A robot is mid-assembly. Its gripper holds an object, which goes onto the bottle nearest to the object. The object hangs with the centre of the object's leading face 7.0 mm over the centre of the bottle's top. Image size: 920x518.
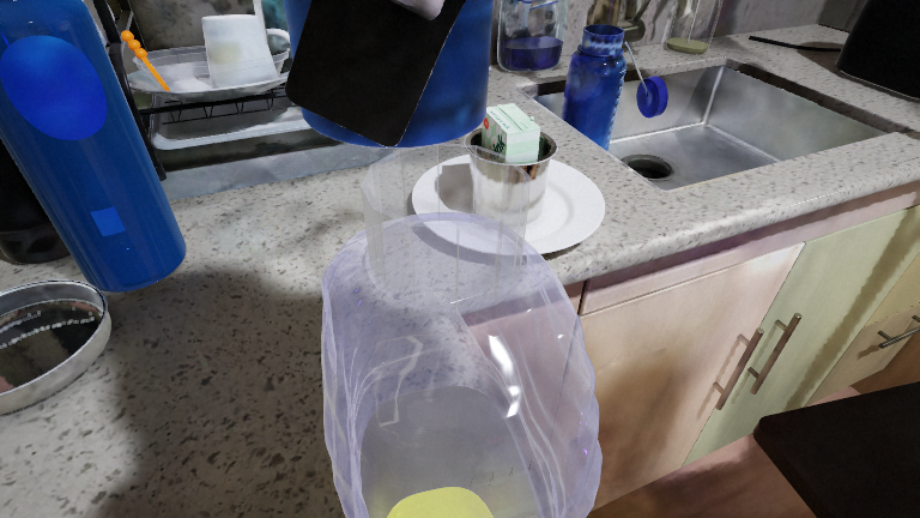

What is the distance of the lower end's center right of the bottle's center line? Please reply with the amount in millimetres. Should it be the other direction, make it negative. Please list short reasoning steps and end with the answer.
Lower end at (396, 112), bottle at (447, 180)
Gap along the axis ≈ 7.0 mm
Pushed straight on, it lands at (398, 140)
Its miss has a component of 47.5 px left
Scale that way ≈ 4.41 px/mm
Offset = 47.5 / 4.41 = 10.8 mm
=> -10.8
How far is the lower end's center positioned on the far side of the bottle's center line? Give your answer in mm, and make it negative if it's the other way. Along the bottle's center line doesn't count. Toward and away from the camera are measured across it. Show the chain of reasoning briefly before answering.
Lower end at (396, 112), bottle at (447, 180)
Gap along the axis ≈ 7.0 mm
Pushed straight on, it lands at (398, 140)
Its miss has a component of 40.2 px away from the camera
Scale that way ≈ 2.08 px/mm
Offset = 40.2 / 2.08 = 19.3 mm
=> 19.3
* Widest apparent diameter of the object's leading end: 183 px
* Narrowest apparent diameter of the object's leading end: 69 px
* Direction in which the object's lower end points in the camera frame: [-0.03, 0.79, 0.61]
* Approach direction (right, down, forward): [-0.02, 0.78, 0.63]
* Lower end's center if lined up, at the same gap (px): (447, 150)
